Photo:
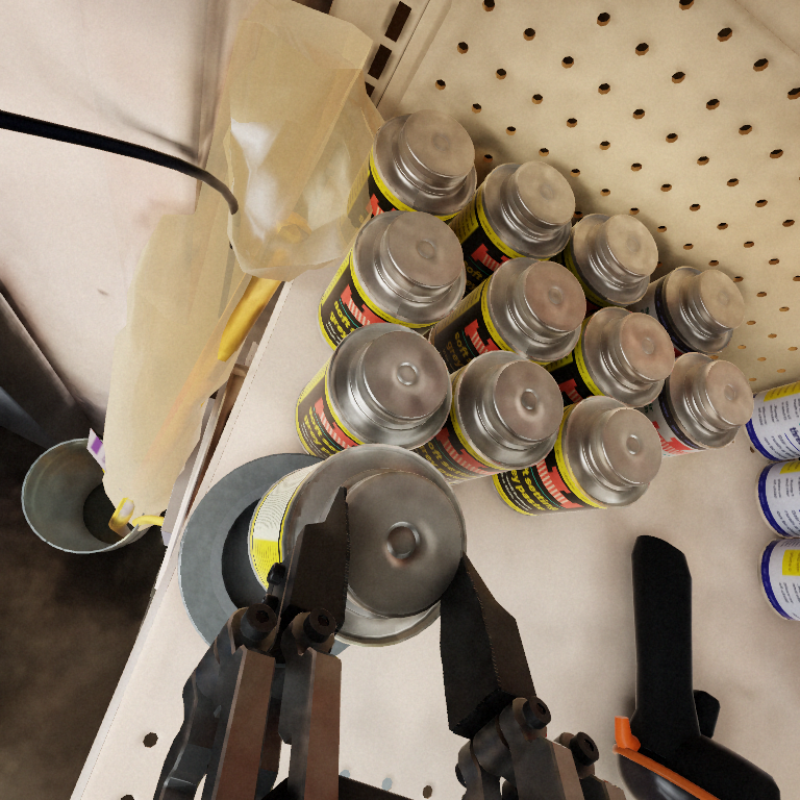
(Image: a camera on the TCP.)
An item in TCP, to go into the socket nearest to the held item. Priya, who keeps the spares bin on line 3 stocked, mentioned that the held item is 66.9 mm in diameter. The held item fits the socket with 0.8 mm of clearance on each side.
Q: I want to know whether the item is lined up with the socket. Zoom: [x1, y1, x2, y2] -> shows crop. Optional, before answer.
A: [130, 390, 450, 710]
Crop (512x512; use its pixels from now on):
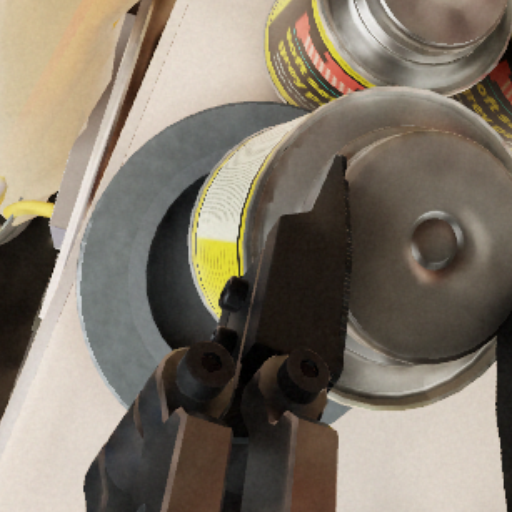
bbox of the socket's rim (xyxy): [146, 159, 362, 384]
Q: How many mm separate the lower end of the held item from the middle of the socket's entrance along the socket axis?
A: Can't tell exactly from nearly end-on: probably 19 to 48 mm. A look from the side would help.
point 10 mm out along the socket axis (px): [266, 268]
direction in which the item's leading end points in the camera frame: [-0.40, 0.21, 0.89]
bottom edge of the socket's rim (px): [253, 384]
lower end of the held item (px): [303, 234]
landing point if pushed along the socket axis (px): [284, 236]
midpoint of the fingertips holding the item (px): [424, 206]
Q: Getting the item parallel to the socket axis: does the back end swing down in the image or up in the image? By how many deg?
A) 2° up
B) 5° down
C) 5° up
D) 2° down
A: A
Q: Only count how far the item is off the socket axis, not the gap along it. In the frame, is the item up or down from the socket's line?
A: It's up from the line in the frame.
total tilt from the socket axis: 2°
